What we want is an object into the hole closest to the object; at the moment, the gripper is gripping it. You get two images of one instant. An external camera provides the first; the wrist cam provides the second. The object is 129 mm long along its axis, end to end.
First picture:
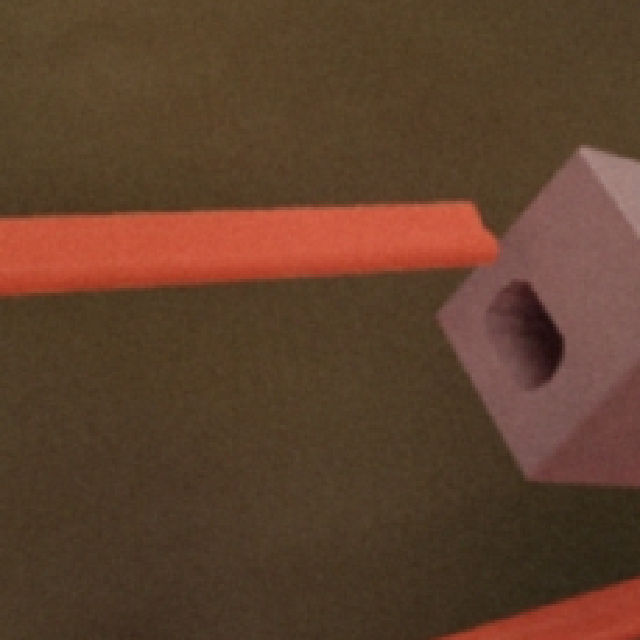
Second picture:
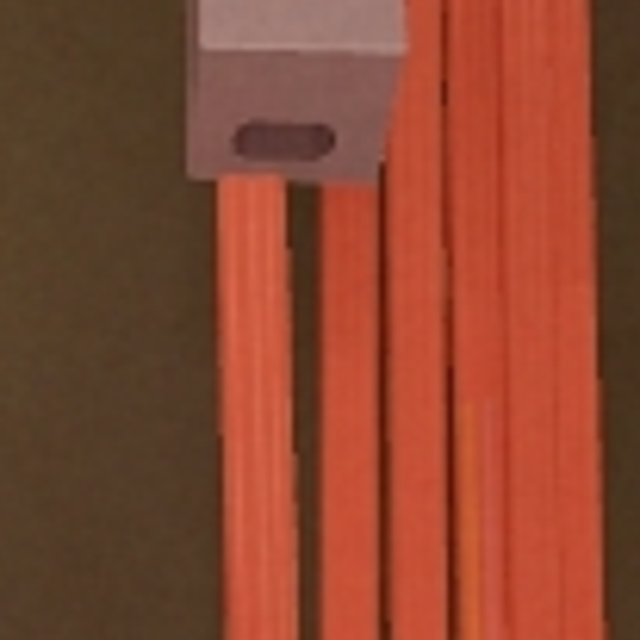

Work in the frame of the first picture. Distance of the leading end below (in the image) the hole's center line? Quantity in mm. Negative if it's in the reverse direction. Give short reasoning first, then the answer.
Leading end at (479, 233), hole at (523, 335)
Gap along the axis ≈ 9.8 mm
Pushed straight in, it lands at (551, 248)
Its miss has a component of 90.4 px up in the image
Scale that way ≈ 10.82 px/mm
Offset = 90.4 / 10.82 = 8.4 mm
Final answer: -8.4

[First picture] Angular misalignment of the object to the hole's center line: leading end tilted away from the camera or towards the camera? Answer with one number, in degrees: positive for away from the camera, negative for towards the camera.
-8

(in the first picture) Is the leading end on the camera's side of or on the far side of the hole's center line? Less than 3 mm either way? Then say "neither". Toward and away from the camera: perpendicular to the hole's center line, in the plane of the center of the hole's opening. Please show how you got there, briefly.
The first picture: leading end at (479, 233), hole at (523, 335)
The second picture: leading end at (250, 180), hole at (283, 141)
Let g be the gap along the axis, d the offset away from the first picture's camera, and s the offset downward in the first picture
s ≈ -8.4 mm
In the first picture it looks 5.1 mm out along the axis: 0.67 g + 0.74 d + 0.03 s = 5.1
In the second picture it looks -3.3 mm across the axis (right is positive): -0.83 d + 0.56 s = -3.3
Solving: g = 9.9 mm, d = -1.7 mm
Final answer: neither

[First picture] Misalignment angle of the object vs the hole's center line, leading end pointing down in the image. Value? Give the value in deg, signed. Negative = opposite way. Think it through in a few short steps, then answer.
Leading end at (479, 233)
30 mm back along its center line: (174, 248)
If it were straight, that would be at (209, 176)
The difference has a component of 76.0 px down in the image
At about 13.04 px/mm, that's 76.0 / 13.04 = 5.8 mm
Its tail end leans asin(5.8 / 30) = 11° that way, so its leading end points up in the image
Final answer: -11
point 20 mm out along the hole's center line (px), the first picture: (365, 311)
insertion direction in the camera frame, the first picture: [0.73, 0.21, 0.66]
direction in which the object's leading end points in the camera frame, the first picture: [0.83, 0.02, 0.56]
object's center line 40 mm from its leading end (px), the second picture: (261, 585)
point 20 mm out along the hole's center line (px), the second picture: (288, 310)
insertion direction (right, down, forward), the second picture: [-0.01, -0.88, 0.48]
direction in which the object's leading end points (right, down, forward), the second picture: [-0.02, -0.96, 0.26]
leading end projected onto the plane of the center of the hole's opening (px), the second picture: (248, 97)

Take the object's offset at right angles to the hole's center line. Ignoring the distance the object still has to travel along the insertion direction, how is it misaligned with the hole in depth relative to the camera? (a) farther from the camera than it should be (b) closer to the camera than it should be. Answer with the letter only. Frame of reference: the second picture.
b

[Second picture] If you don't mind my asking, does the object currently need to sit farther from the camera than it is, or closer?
farther

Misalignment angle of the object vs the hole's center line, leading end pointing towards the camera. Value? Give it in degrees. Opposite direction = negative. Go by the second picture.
14

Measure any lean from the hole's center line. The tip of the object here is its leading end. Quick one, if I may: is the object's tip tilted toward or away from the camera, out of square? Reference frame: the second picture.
Toward
